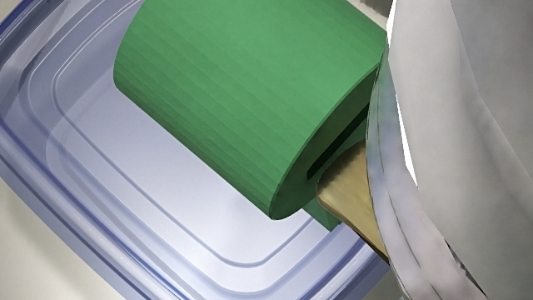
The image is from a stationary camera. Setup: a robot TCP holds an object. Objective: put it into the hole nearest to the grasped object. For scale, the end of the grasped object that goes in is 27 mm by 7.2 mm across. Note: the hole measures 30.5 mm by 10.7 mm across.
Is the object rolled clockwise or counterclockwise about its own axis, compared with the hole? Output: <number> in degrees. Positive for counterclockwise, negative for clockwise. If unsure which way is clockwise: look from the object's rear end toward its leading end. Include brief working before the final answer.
Across its leading end, its midline runs from [316, 177] to [364, 136]
Matched to the hole, that would run from [316, 177] to [364, 136]
So it's rolled about 0°
=> 0
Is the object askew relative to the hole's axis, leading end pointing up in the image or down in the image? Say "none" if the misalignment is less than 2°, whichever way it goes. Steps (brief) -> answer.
Leading end at [340, 156]
10 mm back along its center line: [364, 181]
If it were straight, that would be at [367, 179]
The difference has a component of 3.4 px down in the image
At about 3.6 px/mm, that's 3.4 / 3.6 = 0.9 mm
Its rear end leans asin(0.9 / 10) = 5° that way, so its leading end points up in the image
=> up
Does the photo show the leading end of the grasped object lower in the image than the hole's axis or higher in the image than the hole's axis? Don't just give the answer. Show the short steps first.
Leading end at [340, 156], hole at [343, 136]
Gap along the axis ≈ 2.3 mm
Pushed straight in, it lands at [334, 151]
Its miss has a component of 17.0 px down in the image
Scale that way ≈ 3.59 px/mm
Offset = 17.0 / 3.59 = 4.7 mm
=> lower
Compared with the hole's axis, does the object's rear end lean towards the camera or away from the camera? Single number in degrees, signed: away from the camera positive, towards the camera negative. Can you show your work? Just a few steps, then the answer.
If it were straight, the object would be seen about 78° from end-on
It's seen about 70° from end-on
Its rear end leans 78 - 70 = 8° towards the camera, so its leading end points away from the camera
=> -8
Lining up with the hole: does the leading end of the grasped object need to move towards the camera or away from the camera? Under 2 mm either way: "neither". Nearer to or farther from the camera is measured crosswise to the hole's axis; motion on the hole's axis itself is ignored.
towards
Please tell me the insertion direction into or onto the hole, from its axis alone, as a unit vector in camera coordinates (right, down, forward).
[-0.75, -0.62, 0.24]
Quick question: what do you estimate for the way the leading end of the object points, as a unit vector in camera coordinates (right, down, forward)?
[-0.64, -0.66, 0.38]
